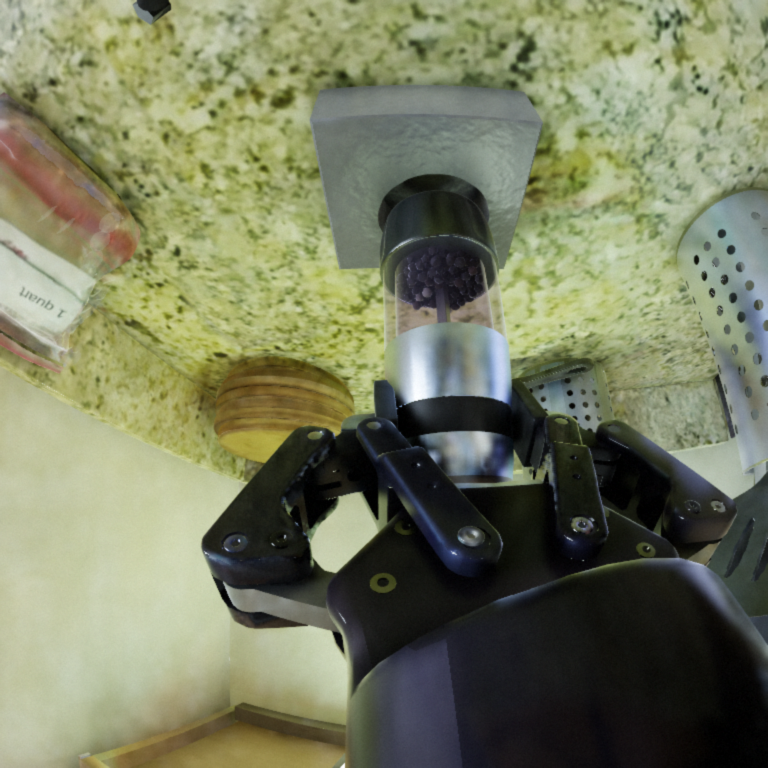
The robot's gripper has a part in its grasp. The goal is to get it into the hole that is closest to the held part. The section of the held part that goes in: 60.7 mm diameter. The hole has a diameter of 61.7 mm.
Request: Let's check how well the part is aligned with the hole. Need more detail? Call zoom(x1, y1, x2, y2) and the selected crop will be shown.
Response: zoom(120, 180, 530, 590)
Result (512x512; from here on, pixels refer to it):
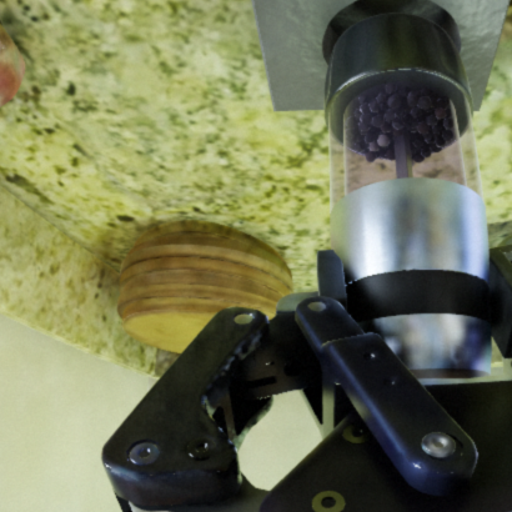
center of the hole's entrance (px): (392, 48)
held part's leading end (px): (393, 56)
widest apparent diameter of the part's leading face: 122 px
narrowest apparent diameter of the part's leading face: 85 px
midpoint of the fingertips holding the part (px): (408, 272)
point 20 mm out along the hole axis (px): (395, 79)
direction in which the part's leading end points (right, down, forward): [0.00, -0.92, 0.39]
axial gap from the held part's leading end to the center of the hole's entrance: 3.1 mm
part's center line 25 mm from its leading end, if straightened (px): (397, 97)
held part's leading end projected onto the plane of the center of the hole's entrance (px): (393, 52)

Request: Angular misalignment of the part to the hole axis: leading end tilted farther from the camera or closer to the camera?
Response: closer

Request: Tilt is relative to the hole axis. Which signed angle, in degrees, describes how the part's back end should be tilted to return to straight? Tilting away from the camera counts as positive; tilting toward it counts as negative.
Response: -2°

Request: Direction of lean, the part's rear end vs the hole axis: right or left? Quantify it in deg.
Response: 0 deg

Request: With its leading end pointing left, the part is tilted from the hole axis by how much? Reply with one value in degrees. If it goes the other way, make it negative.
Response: 0

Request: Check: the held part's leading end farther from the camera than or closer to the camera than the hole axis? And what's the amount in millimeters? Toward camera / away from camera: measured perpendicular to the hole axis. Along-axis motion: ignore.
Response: 2.6 mm farther

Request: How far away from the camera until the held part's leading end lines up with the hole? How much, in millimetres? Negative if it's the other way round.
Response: -2.6
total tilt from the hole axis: 2 deg
